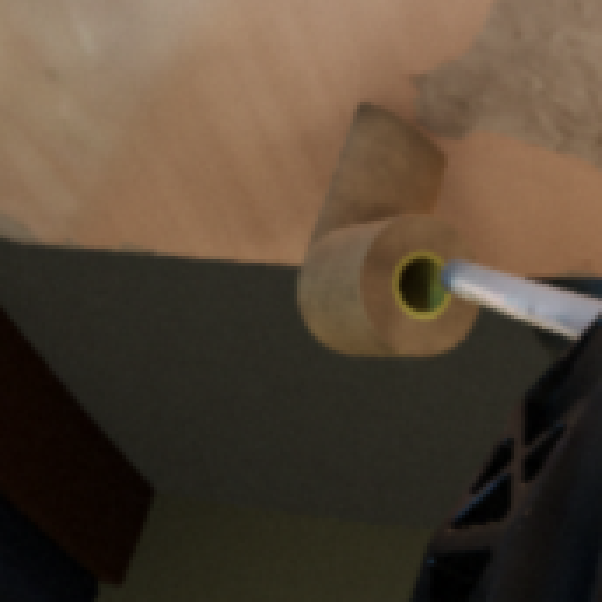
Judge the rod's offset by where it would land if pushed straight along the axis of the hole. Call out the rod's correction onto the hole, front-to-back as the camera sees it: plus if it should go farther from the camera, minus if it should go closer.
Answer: -6.2 mm

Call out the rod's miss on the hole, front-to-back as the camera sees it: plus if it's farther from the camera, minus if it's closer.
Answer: +6.2 mm

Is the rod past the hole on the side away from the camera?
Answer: Yes

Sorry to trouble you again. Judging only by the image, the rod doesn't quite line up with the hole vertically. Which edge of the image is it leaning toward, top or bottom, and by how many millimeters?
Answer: Top, 1.1 mm

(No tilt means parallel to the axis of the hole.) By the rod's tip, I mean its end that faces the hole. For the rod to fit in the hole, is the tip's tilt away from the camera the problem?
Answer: Yes

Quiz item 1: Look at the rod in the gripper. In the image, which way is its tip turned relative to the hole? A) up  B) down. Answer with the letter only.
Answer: A
